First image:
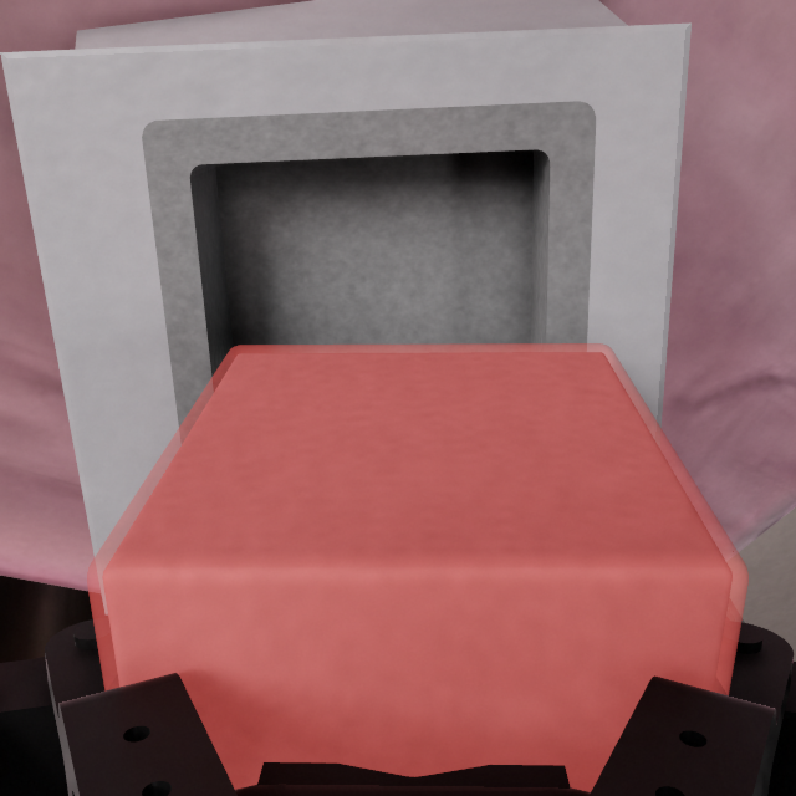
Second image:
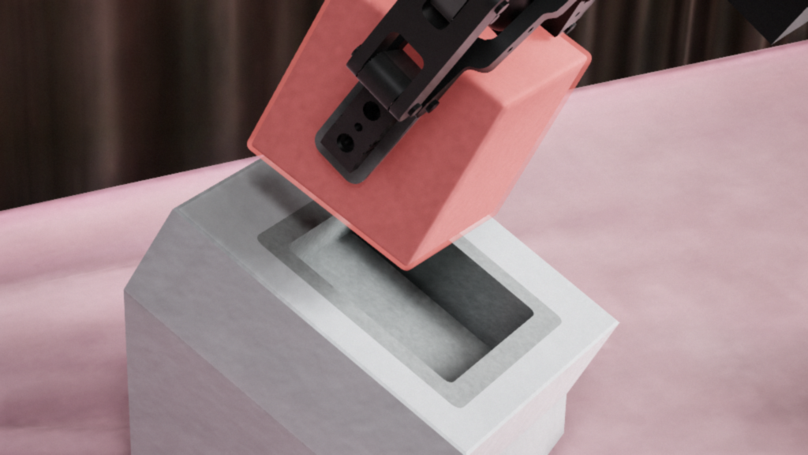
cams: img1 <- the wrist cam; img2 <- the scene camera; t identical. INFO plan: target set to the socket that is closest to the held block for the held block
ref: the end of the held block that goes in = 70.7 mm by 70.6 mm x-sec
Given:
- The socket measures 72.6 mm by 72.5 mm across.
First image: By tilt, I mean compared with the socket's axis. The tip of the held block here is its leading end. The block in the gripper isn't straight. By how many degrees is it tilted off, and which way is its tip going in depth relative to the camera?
3°, tip toward the camera
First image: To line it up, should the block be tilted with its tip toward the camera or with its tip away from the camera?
Tilt it 3° with its tip away from the camera.
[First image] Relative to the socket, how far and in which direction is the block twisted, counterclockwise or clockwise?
It's twisted 2° clockwise.
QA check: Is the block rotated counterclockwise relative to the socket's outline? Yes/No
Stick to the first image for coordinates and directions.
No
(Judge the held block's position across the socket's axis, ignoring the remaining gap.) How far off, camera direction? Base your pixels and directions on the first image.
28.7 mm too far from the camera.
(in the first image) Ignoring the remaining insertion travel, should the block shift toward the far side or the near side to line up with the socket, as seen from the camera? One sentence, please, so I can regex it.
It should shift toward the near side.
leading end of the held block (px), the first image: (418, 509)
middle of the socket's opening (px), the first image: (375, 333)
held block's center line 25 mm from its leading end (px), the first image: (417, 585)
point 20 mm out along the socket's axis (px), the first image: (371, 361)
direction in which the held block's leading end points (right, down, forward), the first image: [0.03, -0.39, 0.92]
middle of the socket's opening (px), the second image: (414, 280)
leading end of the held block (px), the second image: (373, 182)
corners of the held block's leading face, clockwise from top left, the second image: (242, 146), (342, 97), (497, 216), (405, 274)
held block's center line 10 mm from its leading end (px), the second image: (386, 159)
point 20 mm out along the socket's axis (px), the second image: (443, 238)
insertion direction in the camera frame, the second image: [-0.48, 0.72, 0.50]
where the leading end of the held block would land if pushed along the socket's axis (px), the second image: (339, 233)
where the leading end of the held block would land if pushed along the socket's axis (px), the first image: (417, 458)
